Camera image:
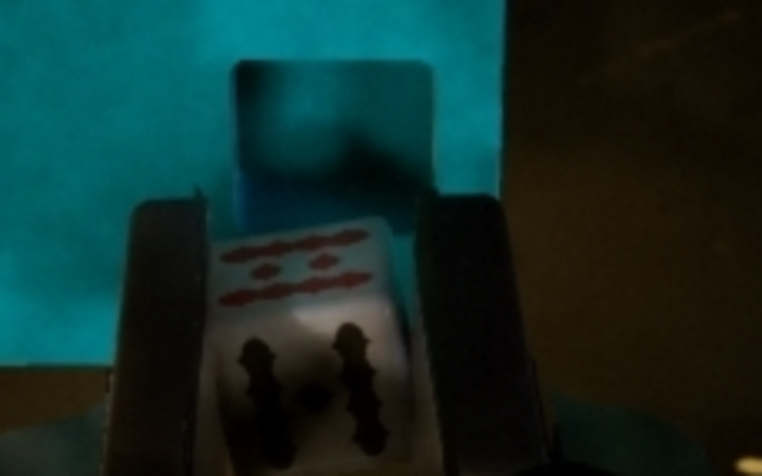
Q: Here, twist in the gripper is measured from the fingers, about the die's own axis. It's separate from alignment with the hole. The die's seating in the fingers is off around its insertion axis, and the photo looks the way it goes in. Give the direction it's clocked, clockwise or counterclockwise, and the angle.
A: counterclockwise, 9.1°

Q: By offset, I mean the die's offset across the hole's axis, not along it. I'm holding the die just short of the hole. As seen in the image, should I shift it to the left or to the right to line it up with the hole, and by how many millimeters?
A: To the right, 1.6 mm

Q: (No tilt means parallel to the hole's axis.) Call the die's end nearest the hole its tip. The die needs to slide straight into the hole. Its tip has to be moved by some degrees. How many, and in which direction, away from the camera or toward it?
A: 6.2 degrees, toward the camera.

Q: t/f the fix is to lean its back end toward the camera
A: false

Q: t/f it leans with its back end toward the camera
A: true

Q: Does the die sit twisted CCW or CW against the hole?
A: It sits twisted 9.8° CCW.

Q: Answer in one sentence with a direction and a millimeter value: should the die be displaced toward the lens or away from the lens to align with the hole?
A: It should be displaced 9.5 mm toward the lens.

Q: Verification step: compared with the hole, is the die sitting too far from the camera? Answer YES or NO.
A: YES
